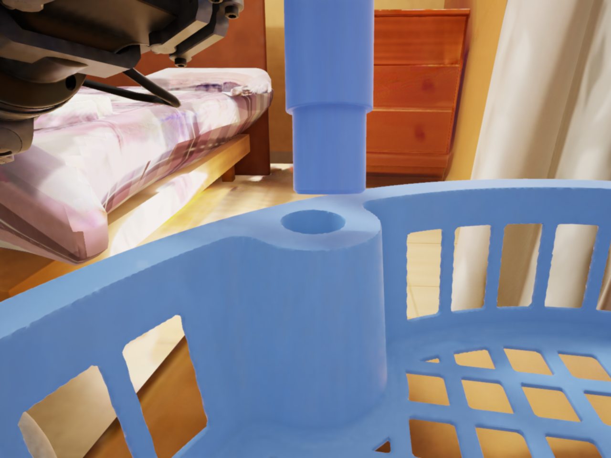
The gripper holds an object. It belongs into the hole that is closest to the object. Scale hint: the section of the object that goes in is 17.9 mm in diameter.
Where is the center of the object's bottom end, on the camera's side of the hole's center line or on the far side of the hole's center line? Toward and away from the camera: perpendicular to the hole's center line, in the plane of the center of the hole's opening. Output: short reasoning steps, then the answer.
Bottom at (329, 193), hole at (313, 220)
Gap along the axis ≈ 11.9 mm
Pushed straight in, it lands at (328, 236)
Its miss has a component of 15.5 px towards the camera
Scale that way ≈ 1.4 px/mm
Offset = 15.5 / 1.4 = 11.1 mm
Answer: camera's side

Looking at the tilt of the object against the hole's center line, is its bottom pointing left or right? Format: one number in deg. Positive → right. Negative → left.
+1

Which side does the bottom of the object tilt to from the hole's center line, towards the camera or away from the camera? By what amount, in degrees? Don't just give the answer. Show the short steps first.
If it were straight, the object would be seen about 73° from end-on
It's seen about 88° from end-on
Its rear end leans 88 - 73 = 15° away from the camera, so its bottom points towards the camera
Answer: towards, 15 degrees
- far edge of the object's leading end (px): (328, 192)
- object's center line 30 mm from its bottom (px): (328, 68)
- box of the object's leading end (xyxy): [293, 192, 365, 194]
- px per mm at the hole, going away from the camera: 1.3
